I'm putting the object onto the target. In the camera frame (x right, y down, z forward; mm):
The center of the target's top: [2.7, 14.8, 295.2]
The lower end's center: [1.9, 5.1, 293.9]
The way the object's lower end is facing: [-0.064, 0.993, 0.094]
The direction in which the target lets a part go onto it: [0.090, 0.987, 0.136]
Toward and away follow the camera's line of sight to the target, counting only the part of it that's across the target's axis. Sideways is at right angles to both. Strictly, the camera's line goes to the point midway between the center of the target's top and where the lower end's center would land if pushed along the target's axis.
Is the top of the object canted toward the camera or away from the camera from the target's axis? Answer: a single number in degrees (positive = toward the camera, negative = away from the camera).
-2
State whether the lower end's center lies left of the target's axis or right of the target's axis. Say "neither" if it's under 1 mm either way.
neither
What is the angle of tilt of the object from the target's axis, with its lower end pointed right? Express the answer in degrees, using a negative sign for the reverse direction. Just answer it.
-9
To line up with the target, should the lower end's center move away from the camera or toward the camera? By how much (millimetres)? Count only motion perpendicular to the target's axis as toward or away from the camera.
0.0 mm
